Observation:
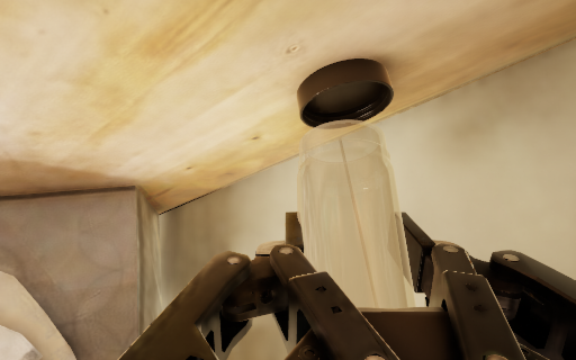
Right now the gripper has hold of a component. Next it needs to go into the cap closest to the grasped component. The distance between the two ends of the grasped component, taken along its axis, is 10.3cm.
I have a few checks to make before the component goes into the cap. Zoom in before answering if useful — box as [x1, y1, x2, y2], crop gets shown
[180, 20, 520, 360]
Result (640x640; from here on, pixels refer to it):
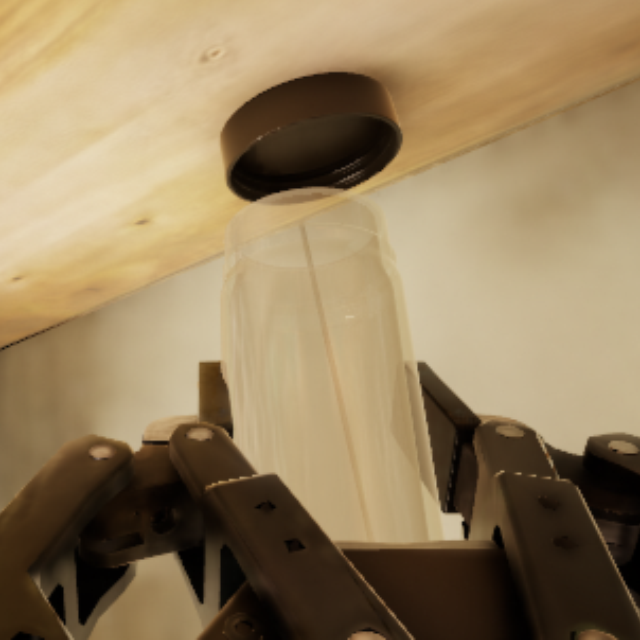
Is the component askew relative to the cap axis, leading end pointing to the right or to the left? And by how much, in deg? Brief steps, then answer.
Leading end at (304, 234)
50 mm back along its center line: (320, 410)
If it were straight, that would be at (344, 413)
The difference has a component of 21.6 px to the left
At about 4.06 px/mm, that's 21.6 / 4.06 = 5.3 mm
Its rear end leans asin(5.3 / 50) = 6° that way, so its leading end points to the right
Final answer: 6 degrees right
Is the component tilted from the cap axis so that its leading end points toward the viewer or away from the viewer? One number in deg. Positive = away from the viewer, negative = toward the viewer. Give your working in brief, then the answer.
If it were straight, the component would be seen about 69° from end-on
It's seen about 59° from end-on
Its rear end leans 69 - 59 = 10° toward the viewer, so its leading end points away from the viewer
Final answer: 10
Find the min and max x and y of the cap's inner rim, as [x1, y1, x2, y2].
[230, 115, 398, 204]
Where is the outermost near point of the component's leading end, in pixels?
(293, 188)
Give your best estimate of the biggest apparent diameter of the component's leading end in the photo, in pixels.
164
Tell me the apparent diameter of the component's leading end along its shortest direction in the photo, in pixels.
83
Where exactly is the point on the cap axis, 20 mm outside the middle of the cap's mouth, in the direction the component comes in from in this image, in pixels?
(328, 228)
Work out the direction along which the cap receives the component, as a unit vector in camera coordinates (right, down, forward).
[-0.16, -0.95, 0.29]
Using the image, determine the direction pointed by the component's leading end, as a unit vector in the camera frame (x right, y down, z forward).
[-0.01, -0.90, 0.43]
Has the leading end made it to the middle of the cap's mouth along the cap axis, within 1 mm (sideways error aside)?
no
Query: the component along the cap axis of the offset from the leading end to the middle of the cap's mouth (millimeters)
19.8
